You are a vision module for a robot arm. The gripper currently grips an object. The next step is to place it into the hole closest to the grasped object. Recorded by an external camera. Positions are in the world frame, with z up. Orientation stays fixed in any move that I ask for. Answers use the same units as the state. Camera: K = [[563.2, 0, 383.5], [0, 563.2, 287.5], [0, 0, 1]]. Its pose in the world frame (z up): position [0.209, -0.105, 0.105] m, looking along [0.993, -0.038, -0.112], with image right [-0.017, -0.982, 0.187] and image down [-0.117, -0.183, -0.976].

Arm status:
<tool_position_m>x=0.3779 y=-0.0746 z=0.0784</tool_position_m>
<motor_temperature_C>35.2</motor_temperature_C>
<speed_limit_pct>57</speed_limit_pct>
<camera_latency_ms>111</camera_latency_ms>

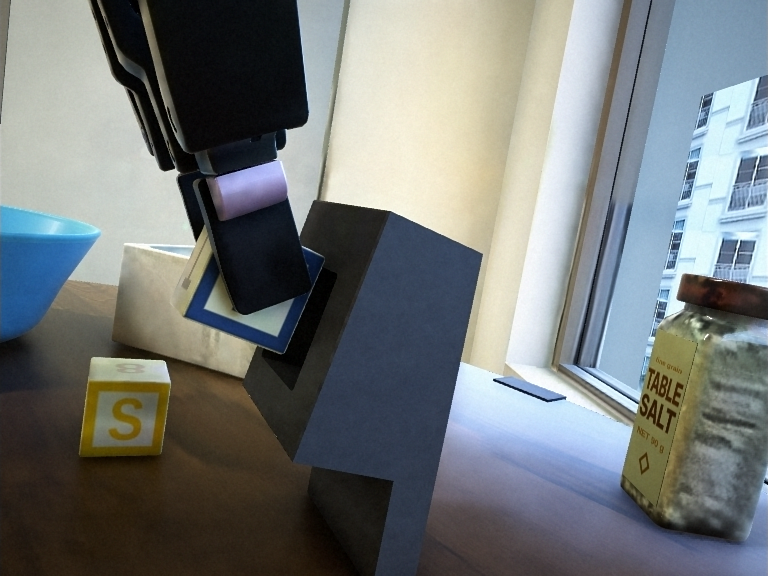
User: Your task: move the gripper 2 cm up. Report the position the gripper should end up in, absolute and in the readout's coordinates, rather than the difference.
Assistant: x=0.3779 y=-0.0746 z=0.0984
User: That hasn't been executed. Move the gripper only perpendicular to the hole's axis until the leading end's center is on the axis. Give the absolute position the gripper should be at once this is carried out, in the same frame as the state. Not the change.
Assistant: x=0.3752 y=-0.0749 z=0.0740
